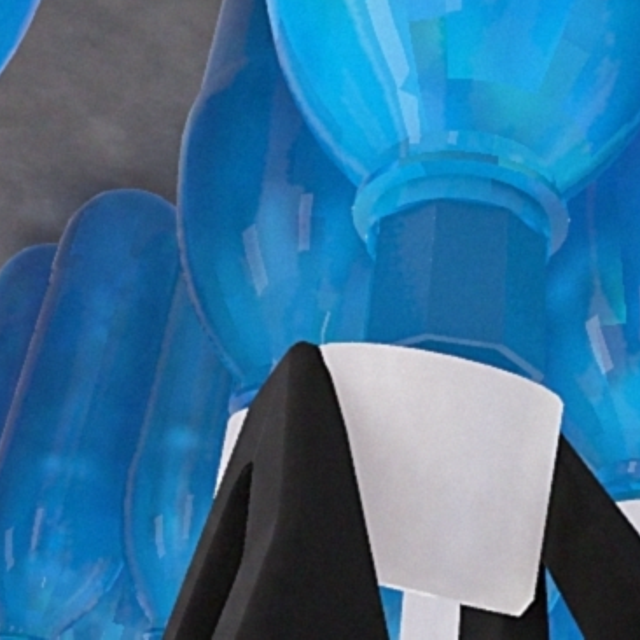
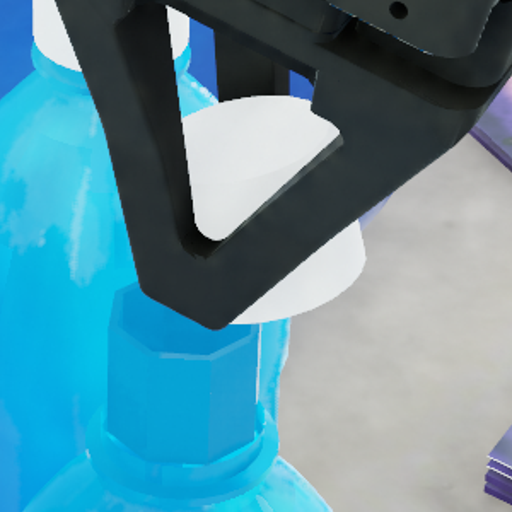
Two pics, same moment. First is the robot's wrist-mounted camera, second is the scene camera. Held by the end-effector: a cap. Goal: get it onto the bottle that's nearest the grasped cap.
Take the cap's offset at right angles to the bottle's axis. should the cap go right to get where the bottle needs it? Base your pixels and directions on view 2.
no
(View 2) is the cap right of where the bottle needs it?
yes
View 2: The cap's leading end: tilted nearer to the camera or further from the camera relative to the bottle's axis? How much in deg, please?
6° nearer
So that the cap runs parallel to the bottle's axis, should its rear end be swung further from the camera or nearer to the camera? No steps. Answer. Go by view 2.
nearer
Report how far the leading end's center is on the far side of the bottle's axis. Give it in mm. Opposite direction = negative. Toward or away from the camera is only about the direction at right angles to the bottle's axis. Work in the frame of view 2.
2.8
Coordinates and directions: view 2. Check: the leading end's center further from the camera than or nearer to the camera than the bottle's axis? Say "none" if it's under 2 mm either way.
further
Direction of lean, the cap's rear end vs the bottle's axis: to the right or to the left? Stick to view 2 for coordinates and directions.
left
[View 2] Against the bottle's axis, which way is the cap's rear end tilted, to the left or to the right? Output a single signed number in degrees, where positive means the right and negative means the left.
-14
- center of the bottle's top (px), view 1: (448, 378)
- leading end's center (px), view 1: (434, 381)
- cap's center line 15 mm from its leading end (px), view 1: (410, 506)
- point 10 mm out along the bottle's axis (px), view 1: (443, 448)
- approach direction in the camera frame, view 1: [0.12, -0.83, 0.54]
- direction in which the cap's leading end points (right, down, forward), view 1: [0.22, -0.92, 0.32]
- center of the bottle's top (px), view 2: (186, 314)
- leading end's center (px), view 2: (270, 272)
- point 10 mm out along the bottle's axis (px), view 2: (187, 262)
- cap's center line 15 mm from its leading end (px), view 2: (250, 189)
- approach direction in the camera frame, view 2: [-0.05, 0.83, 0.55]
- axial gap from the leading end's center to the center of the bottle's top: 6.7 mm
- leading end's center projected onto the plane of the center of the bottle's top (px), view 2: (268, 306)
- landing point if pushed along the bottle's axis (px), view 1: (438, 331)
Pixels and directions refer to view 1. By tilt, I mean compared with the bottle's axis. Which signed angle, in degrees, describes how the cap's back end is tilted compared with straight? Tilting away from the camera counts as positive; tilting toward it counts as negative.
+13°
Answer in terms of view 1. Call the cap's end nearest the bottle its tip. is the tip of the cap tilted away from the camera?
no
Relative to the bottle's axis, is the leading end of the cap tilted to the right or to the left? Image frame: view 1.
right
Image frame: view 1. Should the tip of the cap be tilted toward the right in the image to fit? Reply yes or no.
no
